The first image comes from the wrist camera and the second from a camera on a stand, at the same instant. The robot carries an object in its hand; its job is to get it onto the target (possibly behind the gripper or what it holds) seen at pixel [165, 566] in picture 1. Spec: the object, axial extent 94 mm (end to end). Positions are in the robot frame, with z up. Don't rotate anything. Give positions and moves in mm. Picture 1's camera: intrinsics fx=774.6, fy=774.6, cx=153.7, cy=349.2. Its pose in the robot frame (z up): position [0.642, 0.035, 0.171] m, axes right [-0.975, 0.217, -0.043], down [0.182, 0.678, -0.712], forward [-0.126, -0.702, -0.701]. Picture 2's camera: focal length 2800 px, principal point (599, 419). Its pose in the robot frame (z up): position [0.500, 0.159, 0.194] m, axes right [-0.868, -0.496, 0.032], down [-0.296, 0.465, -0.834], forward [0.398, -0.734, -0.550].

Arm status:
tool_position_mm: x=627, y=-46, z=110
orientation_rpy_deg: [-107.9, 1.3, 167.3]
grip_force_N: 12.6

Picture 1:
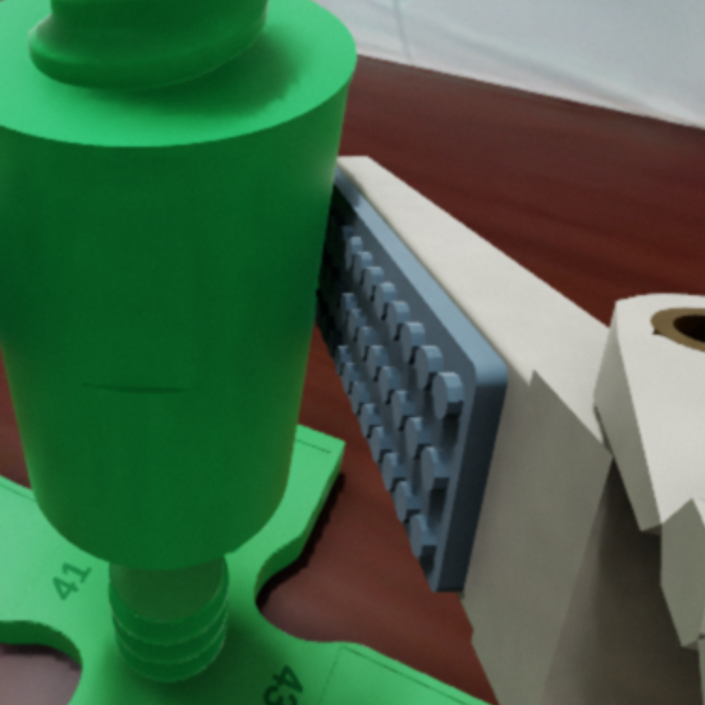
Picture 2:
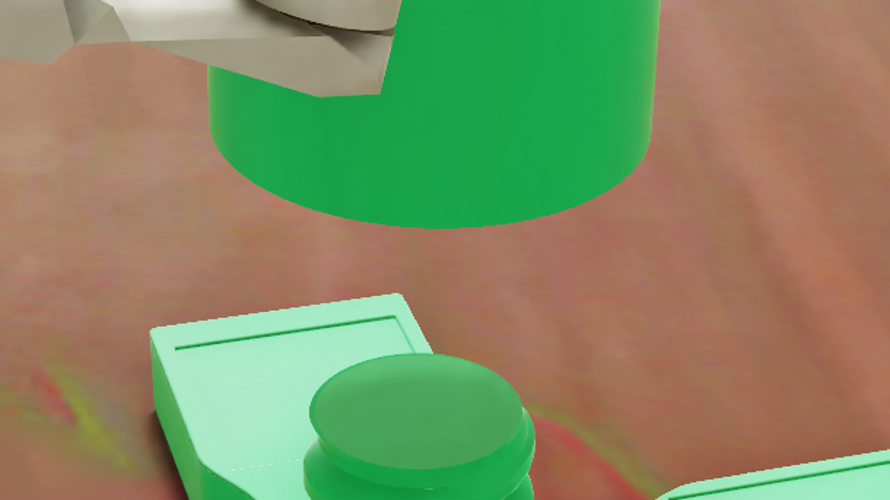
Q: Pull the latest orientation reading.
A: [-107.9, 1.3, 167.3]
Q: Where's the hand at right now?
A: x=627, y=-46, z=110
